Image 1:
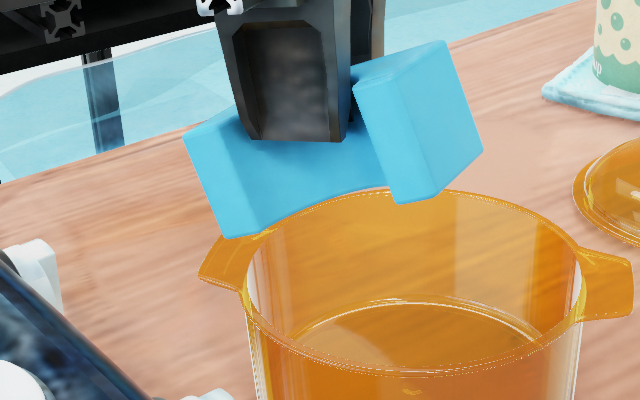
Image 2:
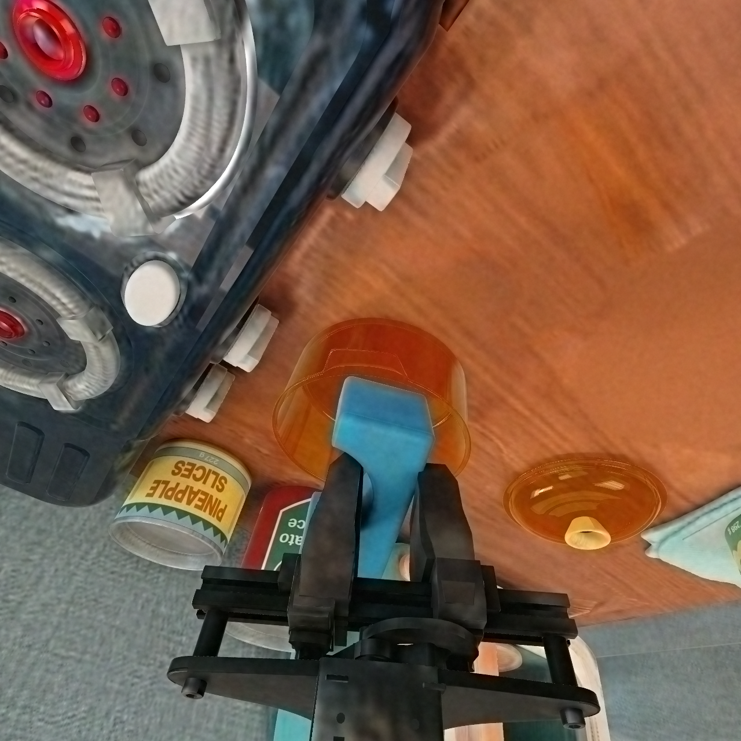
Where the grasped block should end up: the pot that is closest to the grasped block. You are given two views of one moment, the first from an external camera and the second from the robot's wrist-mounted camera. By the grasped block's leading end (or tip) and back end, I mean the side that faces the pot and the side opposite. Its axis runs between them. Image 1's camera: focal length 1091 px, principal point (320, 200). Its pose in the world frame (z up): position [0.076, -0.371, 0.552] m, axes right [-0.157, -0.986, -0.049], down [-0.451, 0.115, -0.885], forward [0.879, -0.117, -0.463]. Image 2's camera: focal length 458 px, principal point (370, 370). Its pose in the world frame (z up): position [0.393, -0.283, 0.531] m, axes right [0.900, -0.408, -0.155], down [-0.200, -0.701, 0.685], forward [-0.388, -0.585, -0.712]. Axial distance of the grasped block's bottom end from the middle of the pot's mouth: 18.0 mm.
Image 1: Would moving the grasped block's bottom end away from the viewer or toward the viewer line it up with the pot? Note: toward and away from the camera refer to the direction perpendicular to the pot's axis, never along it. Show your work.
Image 1: leading end at (351, 197), pot at (411, 266)
Image 2: leading end at (364, 456), pot at (369, 443)
Let g be the gap along the axis, d the offset away from image 1's camera, and s the offset to the right in image 1
s ≈ -14.7 mm
In image 1 it looks 17.4 mm out along the axis: 0.86 g + 0.52 d + 0.02 s = 17.4
In image 2 it looks -0.8 mm across the axis (right is positive): 0.94 d + 0.34 s = -0.8
Solving: g = 17.9 mm, d = 4.5 mm
=> toward
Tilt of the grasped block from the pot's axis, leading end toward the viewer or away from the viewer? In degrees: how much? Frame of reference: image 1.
13 degrees toward
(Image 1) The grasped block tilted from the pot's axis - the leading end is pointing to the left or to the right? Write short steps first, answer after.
Leading end at (351, 197)
10 mm back along its center line: (337, 160)
If it were straight, that would be at (350, 161)
The difference has a component of 13.2 px to the left
At about 4.05 px/mm, that's 13.2 / 4.05 = 3.3 mm
Its back end leans asin(3.3 / 10) = 19° that way, so its leading end points to the right
=> right
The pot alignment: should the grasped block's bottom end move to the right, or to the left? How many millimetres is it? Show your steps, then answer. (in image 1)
Leading end at (351, 197), pot at (411, 266)
Gap along the axis ≈ 18.0 mm
Pushed straight in, it lands at (354, 258)
Its miss has a component of 57.5 px to the left
Scale that way ≈ 3.92 px/mm
Offset = 57.5 / 3.92 = 14.7 mm
=> 14.7 mm right
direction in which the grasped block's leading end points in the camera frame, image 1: [0.36, 0.91, 0.22]
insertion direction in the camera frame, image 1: [0.05, 0.89, 0.46]
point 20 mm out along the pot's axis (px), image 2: (361, 482)
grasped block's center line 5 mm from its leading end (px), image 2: (363, 463)
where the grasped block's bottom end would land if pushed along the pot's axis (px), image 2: (371, 421)
